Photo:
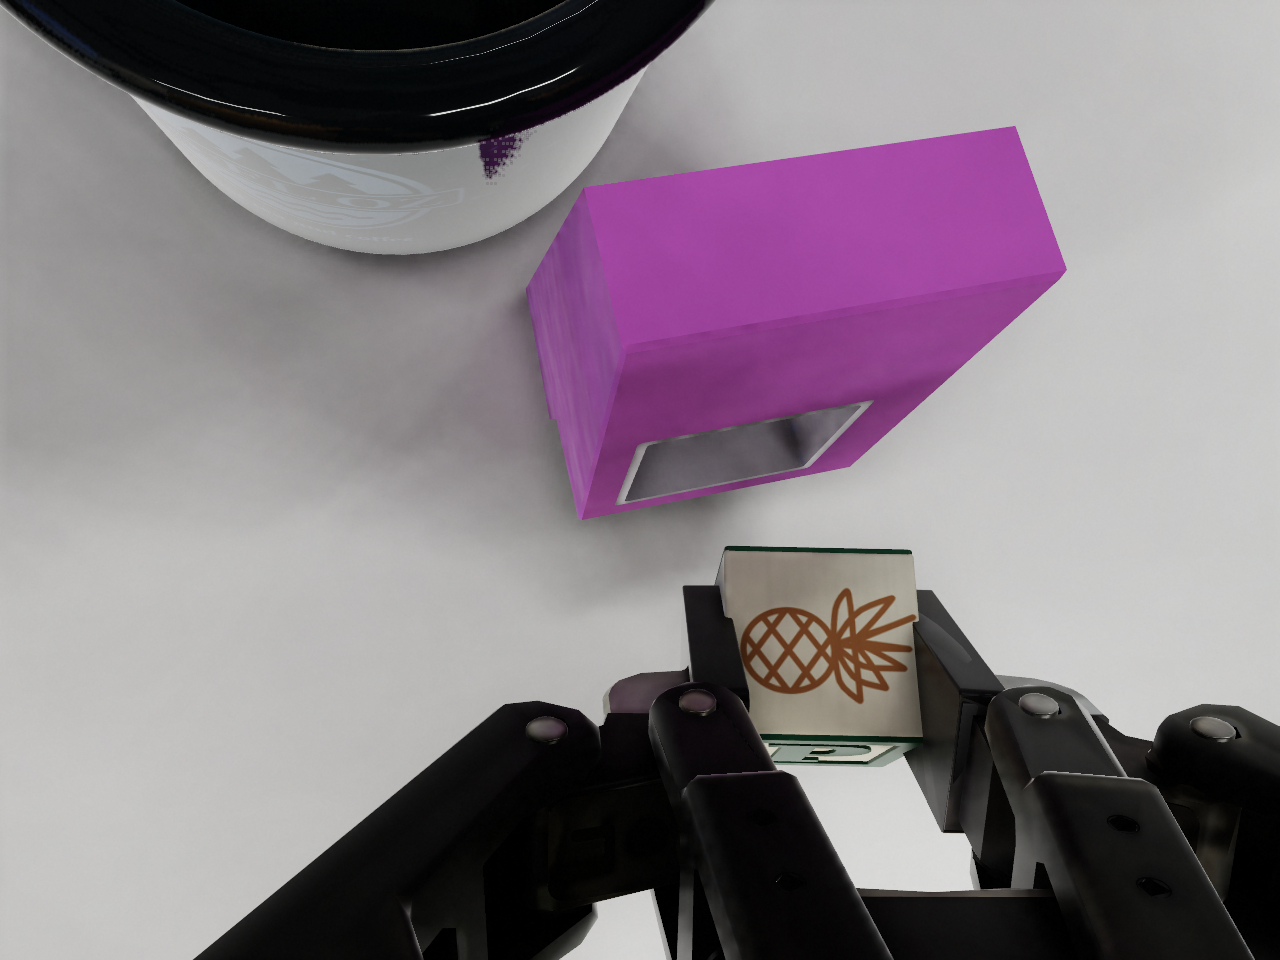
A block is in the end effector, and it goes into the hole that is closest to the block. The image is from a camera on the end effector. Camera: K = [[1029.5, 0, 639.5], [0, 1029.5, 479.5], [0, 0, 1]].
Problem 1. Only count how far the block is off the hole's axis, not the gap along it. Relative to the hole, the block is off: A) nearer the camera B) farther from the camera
B
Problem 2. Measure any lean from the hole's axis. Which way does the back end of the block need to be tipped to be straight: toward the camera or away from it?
The back end needs to be tipped away from the camera.
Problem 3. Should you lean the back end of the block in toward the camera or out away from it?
away
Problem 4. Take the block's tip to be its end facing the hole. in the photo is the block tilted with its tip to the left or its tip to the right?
right
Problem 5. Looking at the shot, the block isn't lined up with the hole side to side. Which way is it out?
Right
